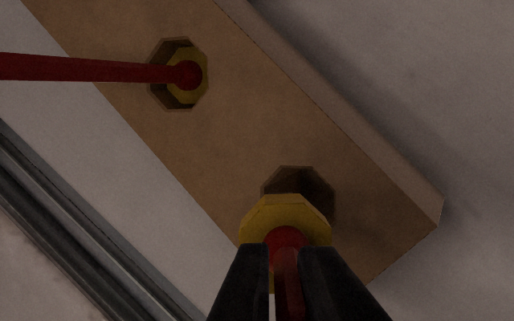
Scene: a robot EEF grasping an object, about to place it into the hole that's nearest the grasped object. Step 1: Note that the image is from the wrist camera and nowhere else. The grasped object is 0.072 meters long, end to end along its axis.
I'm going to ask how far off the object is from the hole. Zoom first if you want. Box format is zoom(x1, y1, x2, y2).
zoom(100, 11, 410, 321)
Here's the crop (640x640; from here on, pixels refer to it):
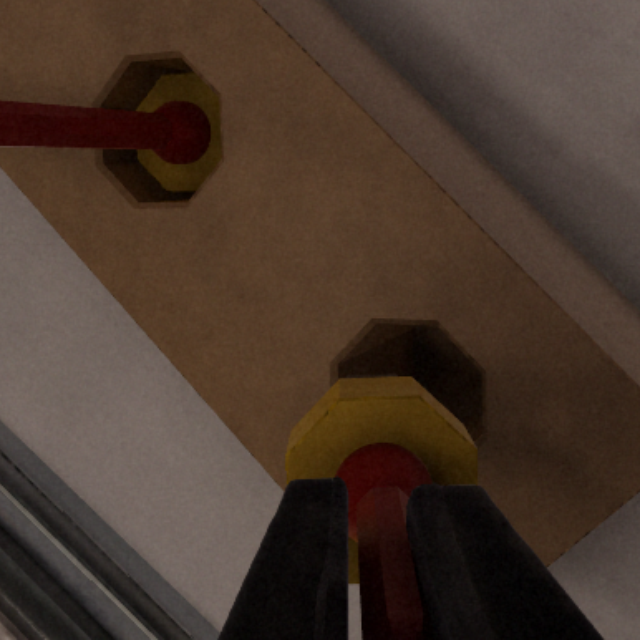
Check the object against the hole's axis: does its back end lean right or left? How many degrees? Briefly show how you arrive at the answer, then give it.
Leading end at [373, 430]
50 mm back along its center line: [391, 555]
If it were straight, that would be at [181, 562]
The difference has a component of 193.7 px right
At about 9.96 px/mm, that's 193.7 / 9.96 = 19.4 mm
Its back end leans asin(19.4 / 50) = 23° that way, so its leading end points left
=> right, 23 degrees
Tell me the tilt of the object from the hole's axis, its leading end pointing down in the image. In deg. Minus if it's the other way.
+3
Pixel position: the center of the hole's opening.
[405, 400]
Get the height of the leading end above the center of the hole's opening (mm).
18.6 mm
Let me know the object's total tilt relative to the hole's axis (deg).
23 degrees
